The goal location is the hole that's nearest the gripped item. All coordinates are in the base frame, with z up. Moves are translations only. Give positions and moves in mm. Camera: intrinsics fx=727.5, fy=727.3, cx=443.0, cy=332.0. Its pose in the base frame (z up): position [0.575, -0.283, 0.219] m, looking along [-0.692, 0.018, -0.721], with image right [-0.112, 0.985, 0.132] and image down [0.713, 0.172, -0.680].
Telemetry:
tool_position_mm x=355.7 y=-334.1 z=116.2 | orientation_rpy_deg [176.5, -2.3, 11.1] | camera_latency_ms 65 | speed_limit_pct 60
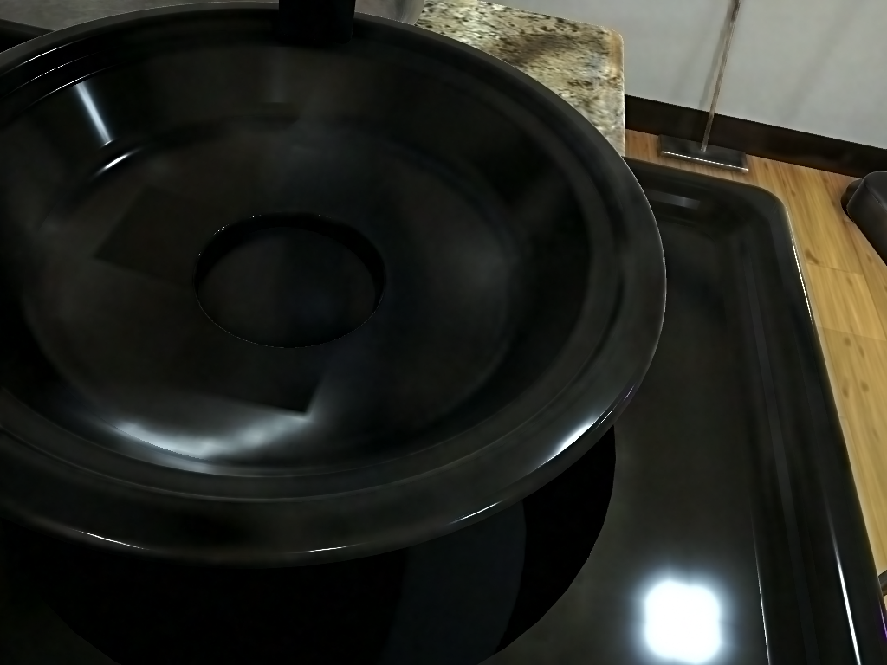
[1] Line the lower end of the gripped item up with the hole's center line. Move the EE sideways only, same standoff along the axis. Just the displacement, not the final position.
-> x=13.1 y=12.6 z=0.0
